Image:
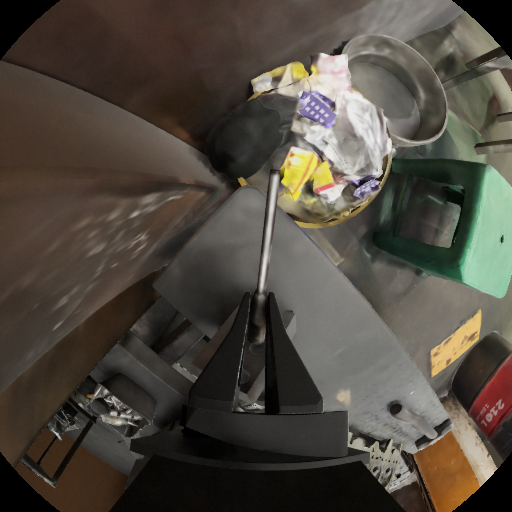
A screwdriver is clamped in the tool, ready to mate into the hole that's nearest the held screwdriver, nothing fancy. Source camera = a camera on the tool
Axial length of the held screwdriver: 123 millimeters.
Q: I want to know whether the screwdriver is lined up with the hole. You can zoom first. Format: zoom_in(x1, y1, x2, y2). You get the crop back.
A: zoom_in(220, 270, 320, 370)
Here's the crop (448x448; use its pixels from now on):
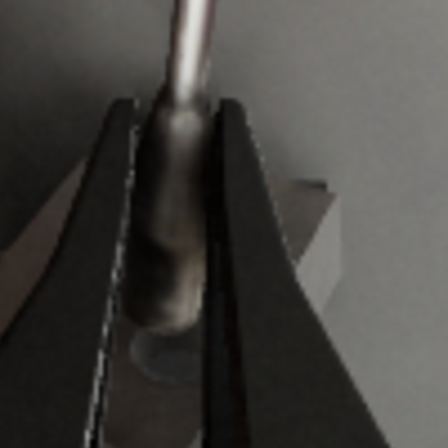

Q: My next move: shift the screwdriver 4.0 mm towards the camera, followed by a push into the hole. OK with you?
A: No. Swing the screwdriver's tail end 14° left, pivoting on its leading end. Then make that move, and push it straight in.

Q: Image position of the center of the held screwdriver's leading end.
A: (156, 305)

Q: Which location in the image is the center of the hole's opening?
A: (171, 350)

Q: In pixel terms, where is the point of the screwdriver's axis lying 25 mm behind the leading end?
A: (170, 207)

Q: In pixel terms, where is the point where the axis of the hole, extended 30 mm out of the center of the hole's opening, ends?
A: (143, 249)

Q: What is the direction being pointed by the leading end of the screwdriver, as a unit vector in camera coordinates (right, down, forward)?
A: [-0.09, 0.86, 0.50]

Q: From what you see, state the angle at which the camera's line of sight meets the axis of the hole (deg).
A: 34

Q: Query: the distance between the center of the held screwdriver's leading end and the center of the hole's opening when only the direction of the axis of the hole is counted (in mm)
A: 9.1

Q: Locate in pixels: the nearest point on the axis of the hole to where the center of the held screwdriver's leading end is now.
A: (163, 322)

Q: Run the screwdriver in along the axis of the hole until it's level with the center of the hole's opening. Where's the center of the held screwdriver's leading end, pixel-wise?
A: (164, 333)
